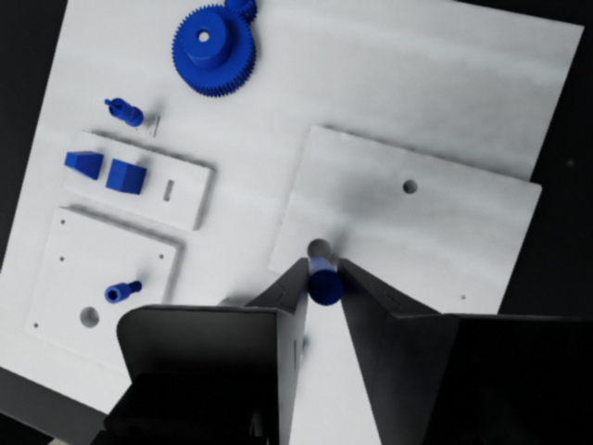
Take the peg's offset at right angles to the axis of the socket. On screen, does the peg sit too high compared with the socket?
No

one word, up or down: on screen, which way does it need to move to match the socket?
up

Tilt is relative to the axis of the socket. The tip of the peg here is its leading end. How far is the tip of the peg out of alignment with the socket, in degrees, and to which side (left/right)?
3 degrees, left

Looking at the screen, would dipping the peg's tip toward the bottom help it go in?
No

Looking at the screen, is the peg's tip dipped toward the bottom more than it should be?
Yes
